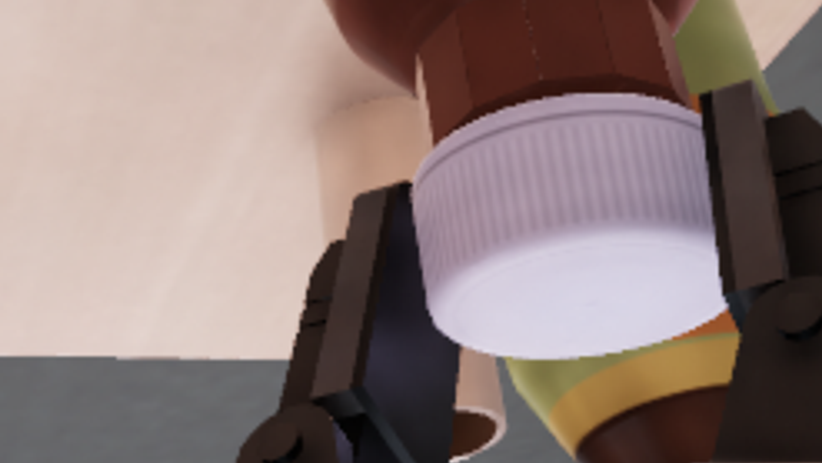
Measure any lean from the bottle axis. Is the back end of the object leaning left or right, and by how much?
Left, 4°
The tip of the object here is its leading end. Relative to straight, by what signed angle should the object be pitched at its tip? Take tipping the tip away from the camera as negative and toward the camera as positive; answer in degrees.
-3°
